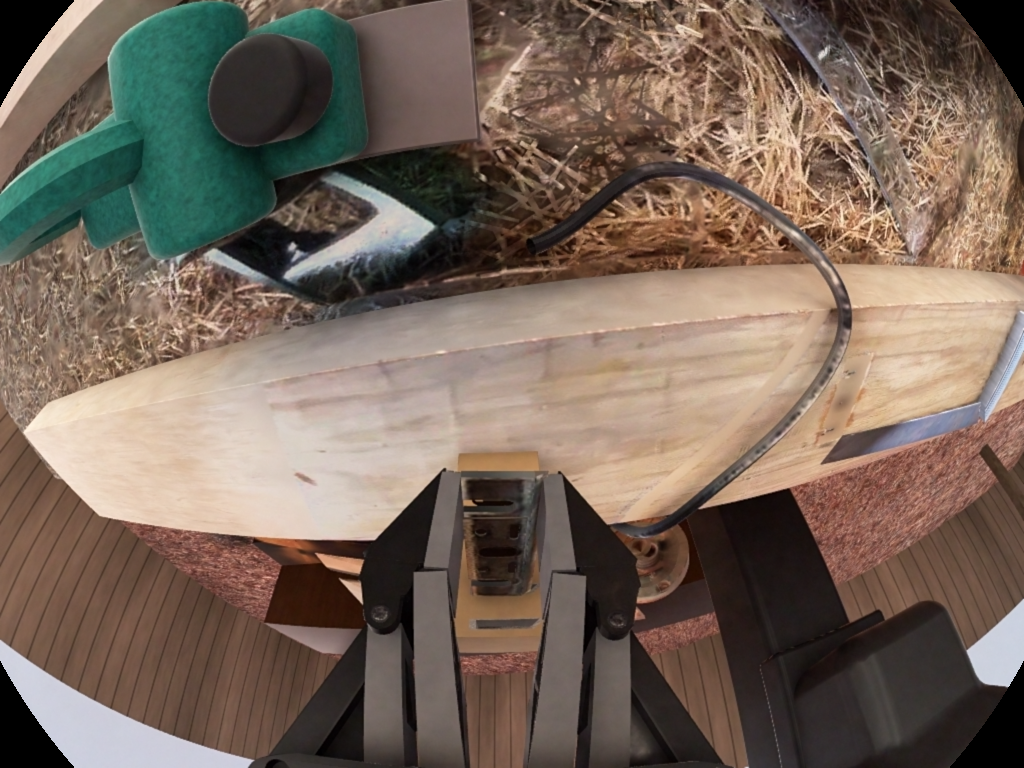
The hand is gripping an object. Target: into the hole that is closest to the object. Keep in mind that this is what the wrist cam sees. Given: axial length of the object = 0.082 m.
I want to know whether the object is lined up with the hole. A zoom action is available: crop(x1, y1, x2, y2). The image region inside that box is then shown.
crop(400, 460, 580, 640)
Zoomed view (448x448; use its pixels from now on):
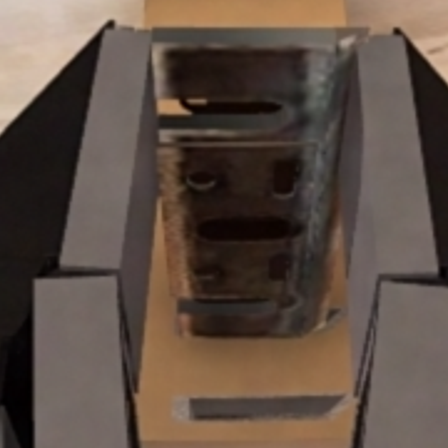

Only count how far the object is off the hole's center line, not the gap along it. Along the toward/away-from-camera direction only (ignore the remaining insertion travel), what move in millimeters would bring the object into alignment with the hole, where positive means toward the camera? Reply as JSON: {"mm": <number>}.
{"mm": -3}

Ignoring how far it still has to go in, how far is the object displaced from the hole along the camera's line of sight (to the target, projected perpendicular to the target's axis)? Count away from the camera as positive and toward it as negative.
-3 mm

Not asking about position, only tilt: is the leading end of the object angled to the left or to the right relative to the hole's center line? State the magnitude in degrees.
3 degrees left

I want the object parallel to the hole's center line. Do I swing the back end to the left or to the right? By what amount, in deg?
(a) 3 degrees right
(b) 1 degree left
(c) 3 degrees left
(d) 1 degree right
c

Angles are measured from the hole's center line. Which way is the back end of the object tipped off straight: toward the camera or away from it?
The back end is tipped away from the camera.

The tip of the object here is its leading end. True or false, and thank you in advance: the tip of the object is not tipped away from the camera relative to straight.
True
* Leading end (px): (252,333)
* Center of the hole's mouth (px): (266,322)
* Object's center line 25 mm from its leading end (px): (255,267)
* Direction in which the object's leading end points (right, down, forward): [-0.03, 0.83, 0.56]
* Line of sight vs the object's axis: 26 degrees
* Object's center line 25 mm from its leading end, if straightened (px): (246,275)
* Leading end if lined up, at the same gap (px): (265,319)
